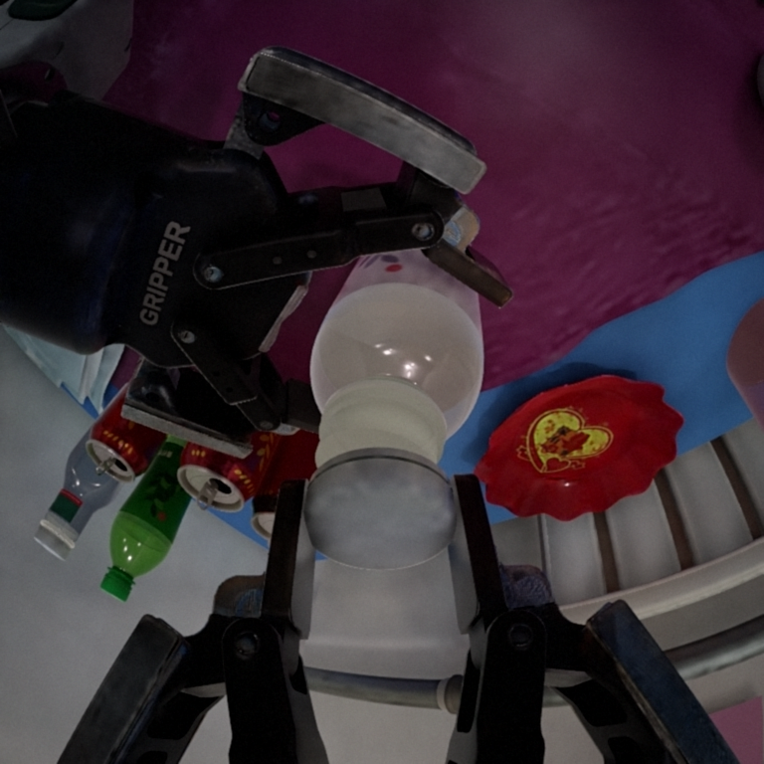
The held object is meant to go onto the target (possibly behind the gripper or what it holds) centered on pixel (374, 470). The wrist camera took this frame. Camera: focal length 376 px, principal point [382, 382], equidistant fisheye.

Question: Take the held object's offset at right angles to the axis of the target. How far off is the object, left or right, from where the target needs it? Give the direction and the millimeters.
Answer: 3 mm right

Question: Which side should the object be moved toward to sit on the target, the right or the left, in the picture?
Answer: left

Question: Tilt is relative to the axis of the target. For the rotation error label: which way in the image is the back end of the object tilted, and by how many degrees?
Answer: Right, 7°

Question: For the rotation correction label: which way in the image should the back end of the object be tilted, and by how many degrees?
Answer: Left, 7°

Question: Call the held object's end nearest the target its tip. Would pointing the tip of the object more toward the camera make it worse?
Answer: No
